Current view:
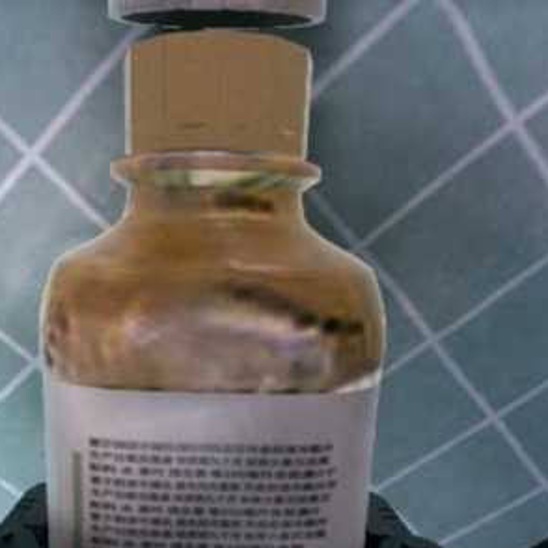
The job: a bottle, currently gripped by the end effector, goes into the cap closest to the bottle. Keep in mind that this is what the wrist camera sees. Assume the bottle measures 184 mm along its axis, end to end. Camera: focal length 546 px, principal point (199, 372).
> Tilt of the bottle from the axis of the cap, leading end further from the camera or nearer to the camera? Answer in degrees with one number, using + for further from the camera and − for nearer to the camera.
13
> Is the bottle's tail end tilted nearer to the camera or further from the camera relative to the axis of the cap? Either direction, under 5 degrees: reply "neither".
nearer
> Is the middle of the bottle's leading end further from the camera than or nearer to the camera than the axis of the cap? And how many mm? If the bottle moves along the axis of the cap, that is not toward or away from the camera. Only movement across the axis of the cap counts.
Unclear from this view: somewhere between 10 mm nearer and 6 mm further. I'd look again from closer, or from another side.
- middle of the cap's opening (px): (216, 20)
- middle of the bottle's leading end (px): (218, 60)
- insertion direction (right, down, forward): [0.01, -0.88, -0.47]
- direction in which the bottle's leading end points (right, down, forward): [0.02, -0.96, -0.27]
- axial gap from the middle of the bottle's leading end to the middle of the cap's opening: 7 mm
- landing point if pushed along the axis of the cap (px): (219, 17)
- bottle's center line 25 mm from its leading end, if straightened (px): (214, 196)
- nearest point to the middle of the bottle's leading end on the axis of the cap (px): (215, 61)
